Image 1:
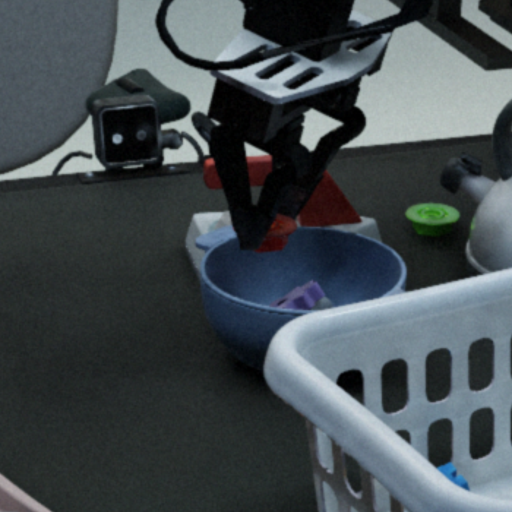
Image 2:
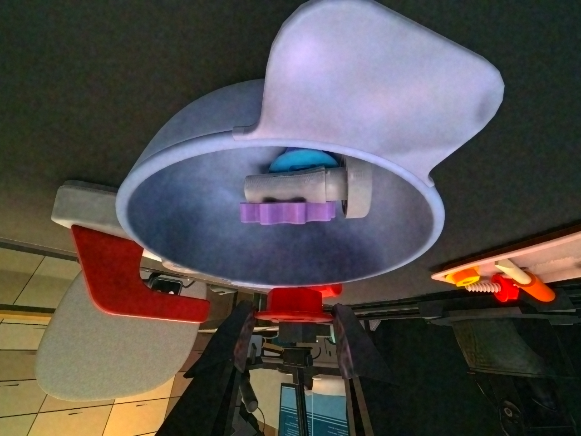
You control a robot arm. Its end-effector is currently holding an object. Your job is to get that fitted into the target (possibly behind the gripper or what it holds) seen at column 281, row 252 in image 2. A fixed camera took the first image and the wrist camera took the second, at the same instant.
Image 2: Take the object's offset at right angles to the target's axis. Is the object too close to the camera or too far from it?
Too far

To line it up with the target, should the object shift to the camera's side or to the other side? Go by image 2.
the camera's side

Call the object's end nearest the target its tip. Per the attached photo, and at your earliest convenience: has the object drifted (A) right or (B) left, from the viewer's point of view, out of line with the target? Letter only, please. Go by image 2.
A

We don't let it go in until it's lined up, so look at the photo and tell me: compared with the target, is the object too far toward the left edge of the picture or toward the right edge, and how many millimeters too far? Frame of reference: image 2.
Toward the right edge, 6.4 mm
